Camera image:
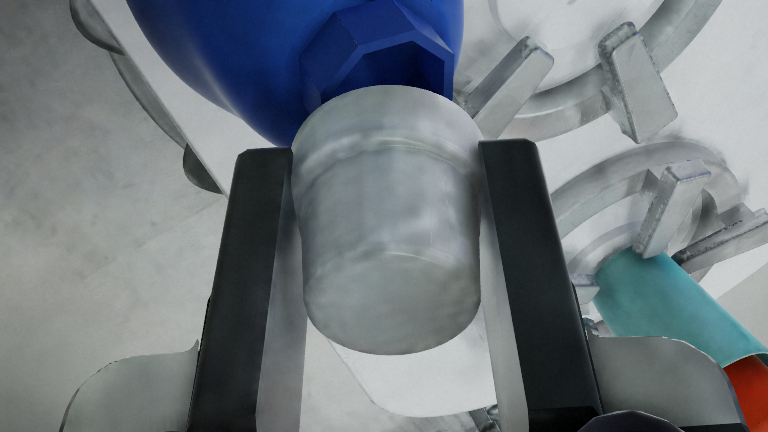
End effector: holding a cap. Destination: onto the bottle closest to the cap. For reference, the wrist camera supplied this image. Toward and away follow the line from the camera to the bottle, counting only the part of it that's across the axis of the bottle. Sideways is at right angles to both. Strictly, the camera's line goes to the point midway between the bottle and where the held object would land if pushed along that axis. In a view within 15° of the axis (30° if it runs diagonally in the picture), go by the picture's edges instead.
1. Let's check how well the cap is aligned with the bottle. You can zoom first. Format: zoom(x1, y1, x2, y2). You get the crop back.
zoom(190, 2, 620, 432)
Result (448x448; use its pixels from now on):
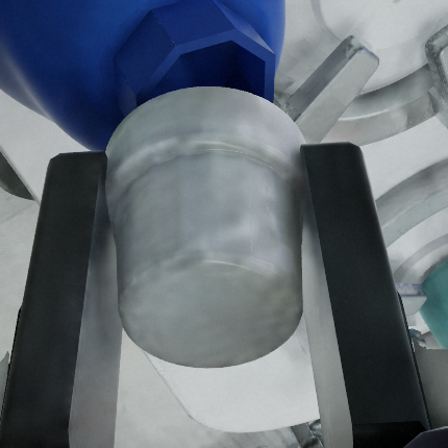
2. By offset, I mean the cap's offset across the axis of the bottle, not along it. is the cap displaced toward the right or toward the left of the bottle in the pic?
toward the left
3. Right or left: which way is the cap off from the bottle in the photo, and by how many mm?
Left, 4.6 mm
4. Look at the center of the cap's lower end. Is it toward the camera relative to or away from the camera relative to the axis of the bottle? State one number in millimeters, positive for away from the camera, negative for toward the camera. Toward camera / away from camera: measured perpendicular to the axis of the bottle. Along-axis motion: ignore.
+3.0
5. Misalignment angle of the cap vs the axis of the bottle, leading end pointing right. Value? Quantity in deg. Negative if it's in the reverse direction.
+20
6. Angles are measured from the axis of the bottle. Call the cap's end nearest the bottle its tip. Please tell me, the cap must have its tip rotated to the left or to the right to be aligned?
To the left.
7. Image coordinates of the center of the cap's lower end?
x=206, y=165
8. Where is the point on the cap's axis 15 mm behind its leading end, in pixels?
x=210, y=258
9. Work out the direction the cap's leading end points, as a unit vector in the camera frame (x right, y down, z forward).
[-0.02, -0.73, 0.69]
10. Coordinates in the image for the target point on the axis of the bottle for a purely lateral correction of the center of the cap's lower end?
x=228, y=129
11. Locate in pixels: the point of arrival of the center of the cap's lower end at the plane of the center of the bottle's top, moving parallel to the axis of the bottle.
x=186, y=134
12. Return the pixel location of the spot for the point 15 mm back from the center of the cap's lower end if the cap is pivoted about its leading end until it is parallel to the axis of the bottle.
x=260, y=248
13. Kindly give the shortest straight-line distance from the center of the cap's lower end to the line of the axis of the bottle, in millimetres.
5.5
